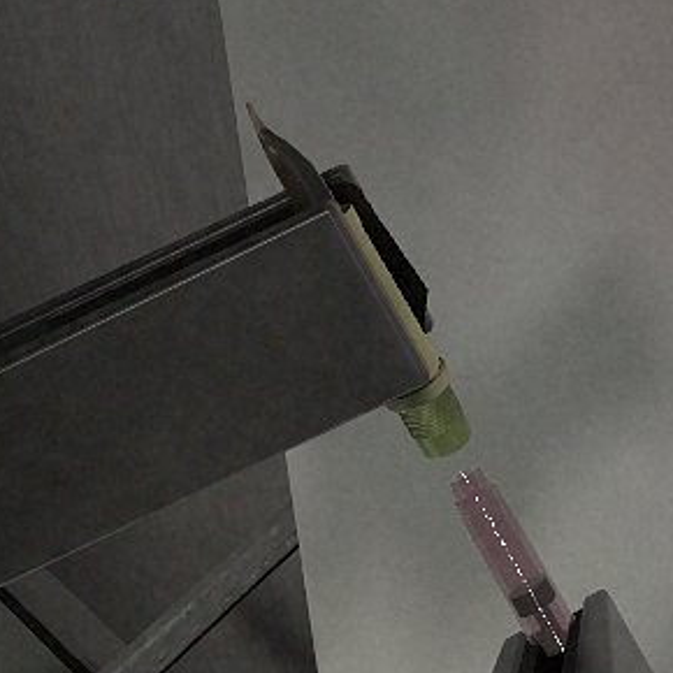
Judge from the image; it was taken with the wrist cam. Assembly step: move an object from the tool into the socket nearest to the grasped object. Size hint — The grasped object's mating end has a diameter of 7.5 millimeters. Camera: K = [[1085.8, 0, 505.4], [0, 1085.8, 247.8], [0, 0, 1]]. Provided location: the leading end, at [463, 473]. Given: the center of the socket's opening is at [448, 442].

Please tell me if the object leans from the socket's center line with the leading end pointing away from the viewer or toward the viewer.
away
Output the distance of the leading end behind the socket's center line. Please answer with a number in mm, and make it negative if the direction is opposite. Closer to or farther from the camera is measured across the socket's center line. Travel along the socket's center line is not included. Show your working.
Leading end at [463, 473], socket at [448, 442]
Gap along the axis ≈ 3.1 mm
Pushed straight in, it lands at [454, 458]
Its miss has a component of 16.3 px toward the viewer
Scale that way ≈ 3.0 px/mm
Offset = 16.3 / 3.0 = 5.4 mm
Answer: -5.4
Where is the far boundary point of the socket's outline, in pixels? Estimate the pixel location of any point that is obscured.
[443, 433]
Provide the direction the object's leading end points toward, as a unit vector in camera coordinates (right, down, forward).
[-0.50, -0.87, 0.01]
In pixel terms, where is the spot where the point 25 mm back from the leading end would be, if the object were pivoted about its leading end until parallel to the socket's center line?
[530, 594]
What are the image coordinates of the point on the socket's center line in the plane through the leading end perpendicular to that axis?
[457, 458]
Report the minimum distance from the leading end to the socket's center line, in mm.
5.4 mm
